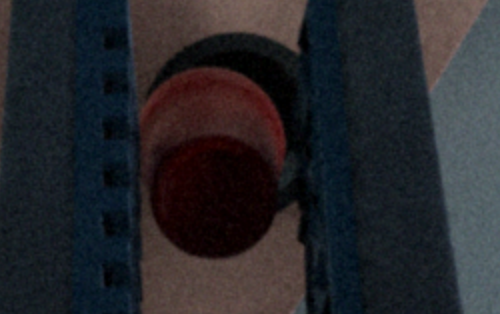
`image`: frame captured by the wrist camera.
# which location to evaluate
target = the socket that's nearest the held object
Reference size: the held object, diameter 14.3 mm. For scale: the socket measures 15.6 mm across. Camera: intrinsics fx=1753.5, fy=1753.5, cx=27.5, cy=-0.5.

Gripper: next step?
Swing the held object's tail end 4° toward the top of the picture, pivoting on its leading end. Move the held object 2.9 mm right and 0.6 mm toward the top of the picture. Then guide it straight in.
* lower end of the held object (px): (209, 139)
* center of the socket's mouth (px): (236, 126)
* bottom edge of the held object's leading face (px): (209, 211)
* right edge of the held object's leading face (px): (282, 139)
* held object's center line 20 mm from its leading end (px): (211, 173)
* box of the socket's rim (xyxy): [159, 50, 313, 203]
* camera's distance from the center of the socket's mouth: 18.0 cm
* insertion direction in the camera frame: [0.08, 0.00, 1.00]
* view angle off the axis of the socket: 5°

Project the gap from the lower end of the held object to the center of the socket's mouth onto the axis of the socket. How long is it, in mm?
Can't tell exactly from nearly end-on: roughly 4 to 23 mm. A look from the side would help.
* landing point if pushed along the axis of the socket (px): (207, 132)
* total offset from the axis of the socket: 3.0 mm
